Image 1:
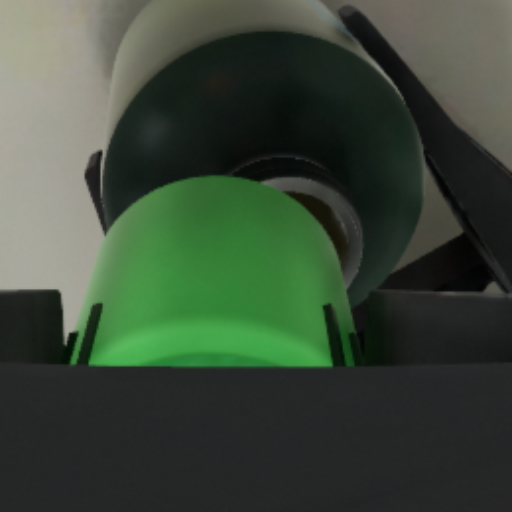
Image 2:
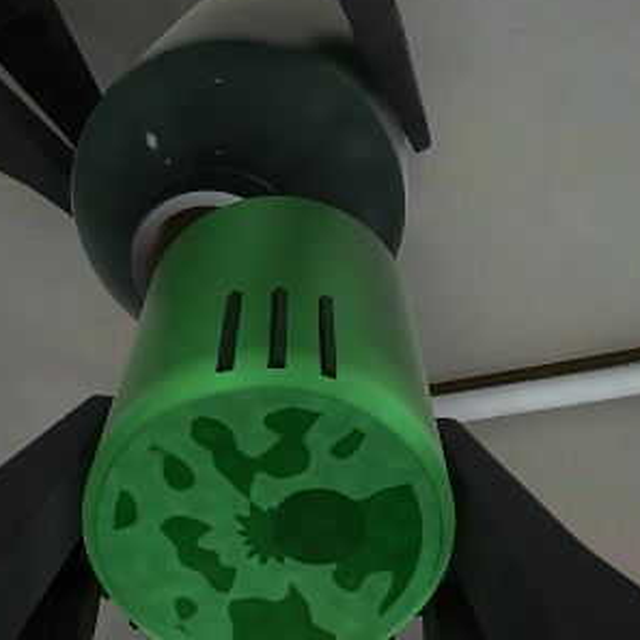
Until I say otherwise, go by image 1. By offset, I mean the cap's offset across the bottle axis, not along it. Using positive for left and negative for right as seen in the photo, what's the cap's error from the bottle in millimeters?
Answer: +11.4 mm
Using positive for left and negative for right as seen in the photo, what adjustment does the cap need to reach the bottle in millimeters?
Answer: -11.4 mm
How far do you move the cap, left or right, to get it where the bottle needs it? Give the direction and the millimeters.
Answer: 11.4 mm right
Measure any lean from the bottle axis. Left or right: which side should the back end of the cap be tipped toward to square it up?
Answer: Right
